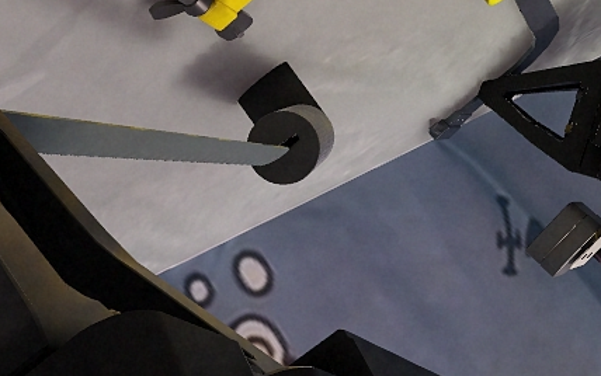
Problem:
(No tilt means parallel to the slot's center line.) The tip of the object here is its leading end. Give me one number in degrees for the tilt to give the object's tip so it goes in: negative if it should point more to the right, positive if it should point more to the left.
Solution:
+8.4°
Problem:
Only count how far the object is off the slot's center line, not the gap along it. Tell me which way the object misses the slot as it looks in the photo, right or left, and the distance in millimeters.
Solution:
Right, 2.8 millimeters
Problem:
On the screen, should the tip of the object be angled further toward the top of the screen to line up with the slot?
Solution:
Yes
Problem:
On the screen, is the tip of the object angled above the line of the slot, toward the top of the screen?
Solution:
No
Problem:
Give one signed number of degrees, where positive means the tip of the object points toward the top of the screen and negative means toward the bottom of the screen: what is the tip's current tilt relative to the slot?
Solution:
-6.7
